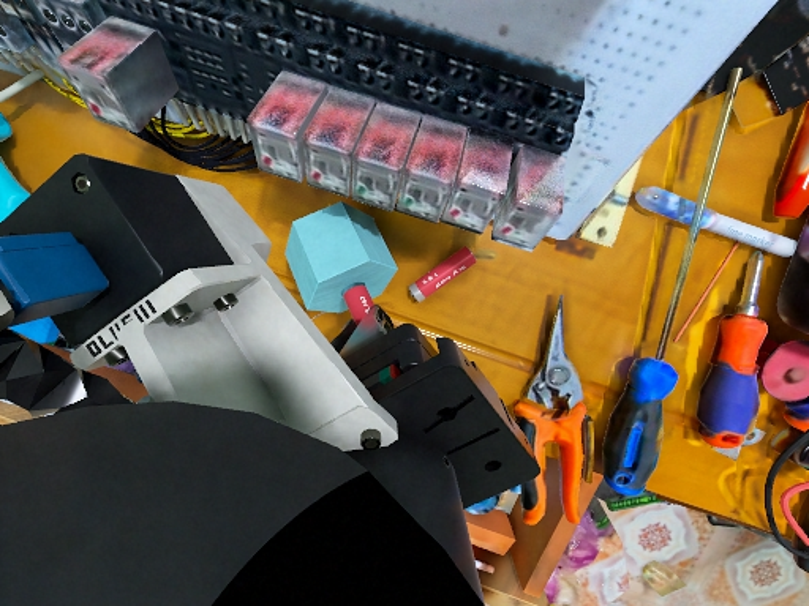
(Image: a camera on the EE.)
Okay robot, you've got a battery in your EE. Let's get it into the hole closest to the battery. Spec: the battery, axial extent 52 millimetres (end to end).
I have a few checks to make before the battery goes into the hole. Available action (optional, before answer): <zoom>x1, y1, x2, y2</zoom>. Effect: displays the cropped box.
<zoom>290, 200, 450, 360</zoom>
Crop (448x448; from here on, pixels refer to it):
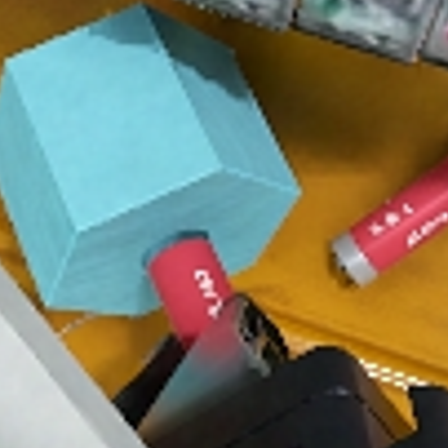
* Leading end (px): [178, 254]
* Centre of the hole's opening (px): [175, 250]
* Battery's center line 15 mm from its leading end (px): [207, 316]
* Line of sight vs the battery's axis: 66.9 degrees
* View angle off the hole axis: 65.1 degrees
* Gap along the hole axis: 5.3 mm
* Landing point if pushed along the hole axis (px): [168, 233]
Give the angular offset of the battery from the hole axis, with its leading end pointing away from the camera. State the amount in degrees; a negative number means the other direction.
-1.5
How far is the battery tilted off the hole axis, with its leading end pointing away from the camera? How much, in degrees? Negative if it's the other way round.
-1.5
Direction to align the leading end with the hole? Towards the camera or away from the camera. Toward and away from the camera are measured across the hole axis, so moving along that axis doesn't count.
Away
